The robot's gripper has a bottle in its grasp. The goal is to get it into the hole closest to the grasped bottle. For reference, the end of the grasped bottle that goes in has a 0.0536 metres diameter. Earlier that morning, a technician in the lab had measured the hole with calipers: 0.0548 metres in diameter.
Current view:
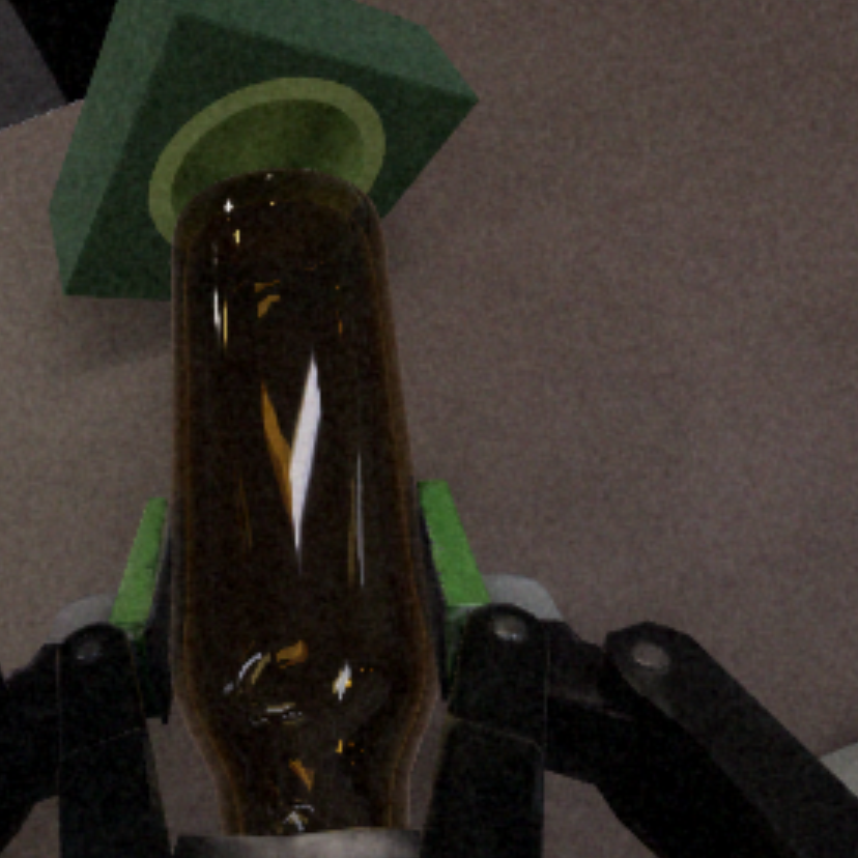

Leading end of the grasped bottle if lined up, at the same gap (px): (286, 220)
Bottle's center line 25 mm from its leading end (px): (281, 307)
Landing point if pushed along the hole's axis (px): (259, 179)

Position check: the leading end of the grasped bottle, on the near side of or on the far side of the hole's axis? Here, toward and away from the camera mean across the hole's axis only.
Near side

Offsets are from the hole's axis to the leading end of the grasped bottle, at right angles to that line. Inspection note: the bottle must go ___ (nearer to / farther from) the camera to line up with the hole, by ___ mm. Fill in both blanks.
Farther from, 3 mm
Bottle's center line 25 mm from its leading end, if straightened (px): (308, 293)
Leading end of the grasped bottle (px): (275, 217)
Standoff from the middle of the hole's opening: 14 mm
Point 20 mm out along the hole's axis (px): (293, 236)
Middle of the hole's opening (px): (269, 182)
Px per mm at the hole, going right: 3.7
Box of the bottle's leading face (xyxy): [182, 163, 369, 259]

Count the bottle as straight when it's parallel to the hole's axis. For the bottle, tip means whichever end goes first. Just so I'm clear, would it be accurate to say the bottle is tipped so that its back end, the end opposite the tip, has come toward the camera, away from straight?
No
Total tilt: 18.4°
